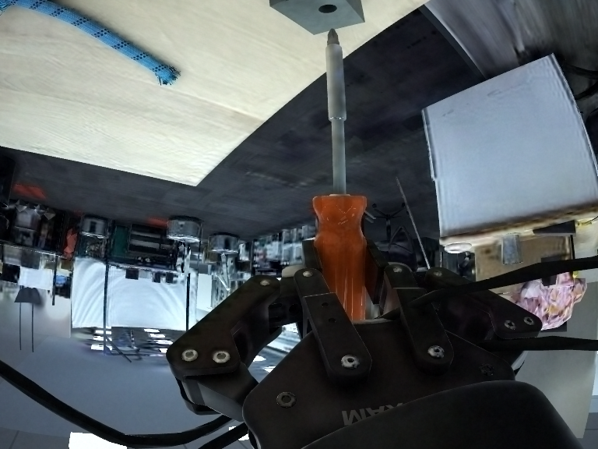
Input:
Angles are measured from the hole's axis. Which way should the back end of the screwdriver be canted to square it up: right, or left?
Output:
It should be canted right.
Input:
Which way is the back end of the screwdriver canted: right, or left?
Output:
It's canted left.
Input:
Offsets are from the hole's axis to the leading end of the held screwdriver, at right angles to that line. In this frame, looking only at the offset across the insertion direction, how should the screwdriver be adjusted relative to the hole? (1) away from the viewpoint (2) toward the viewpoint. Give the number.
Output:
1
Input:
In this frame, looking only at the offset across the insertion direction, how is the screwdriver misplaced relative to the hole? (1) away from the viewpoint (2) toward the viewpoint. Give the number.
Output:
2
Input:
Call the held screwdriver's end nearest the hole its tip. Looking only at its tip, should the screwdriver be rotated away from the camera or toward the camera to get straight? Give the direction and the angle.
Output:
Toward the camera, 8°
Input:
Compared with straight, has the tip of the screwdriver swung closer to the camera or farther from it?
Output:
farther
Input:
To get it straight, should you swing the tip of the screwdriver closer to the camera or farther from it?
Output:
closer
